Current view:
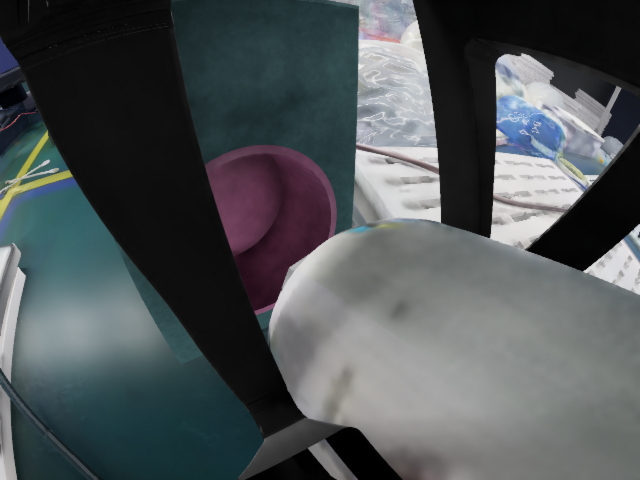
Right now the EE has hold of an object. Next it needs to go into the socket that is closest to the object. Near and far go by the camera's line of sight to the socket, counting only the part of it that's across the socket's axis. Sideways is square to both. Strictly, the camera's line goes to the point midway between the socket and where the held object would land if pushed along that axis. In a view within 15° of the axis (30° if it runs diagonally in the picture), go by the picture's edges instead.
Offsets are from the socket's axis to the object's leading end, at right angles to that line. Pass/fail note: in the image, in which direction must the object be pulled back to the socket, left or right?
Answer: Left
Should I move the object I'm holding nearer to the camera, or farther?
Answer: I should move it nearer.
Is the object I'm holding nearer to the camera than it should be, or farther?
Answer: It's farther than it should be.
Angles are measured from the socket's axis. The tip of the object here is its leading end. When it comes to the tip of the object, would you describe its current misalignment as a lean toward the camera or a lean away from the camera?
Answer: Away
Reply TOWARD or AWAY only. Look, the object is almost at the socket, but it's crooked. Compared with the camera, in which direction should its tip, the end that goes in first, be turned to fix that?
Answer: TOWARD
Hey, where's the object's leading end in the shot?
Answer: (317, 290)
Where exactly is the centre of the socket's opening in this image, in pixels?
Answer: (257, 243)
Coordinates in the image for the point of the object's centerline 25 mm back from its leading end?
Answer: (392, 343)
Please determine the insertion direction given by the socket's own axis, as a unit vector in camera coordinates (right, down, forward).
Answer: [-0.56, -0.46, 0.69]
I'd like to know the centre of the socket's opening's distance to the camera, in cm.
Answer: 8.4 cm
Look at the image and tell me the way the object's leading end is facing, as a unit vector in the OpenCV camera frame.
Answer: [-0.57, -0.28, 0.77]
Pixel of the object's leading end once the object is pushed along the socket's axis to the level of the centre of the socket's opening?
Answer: (273, 244)
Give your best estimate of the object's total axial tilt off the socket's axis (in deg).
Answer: 11
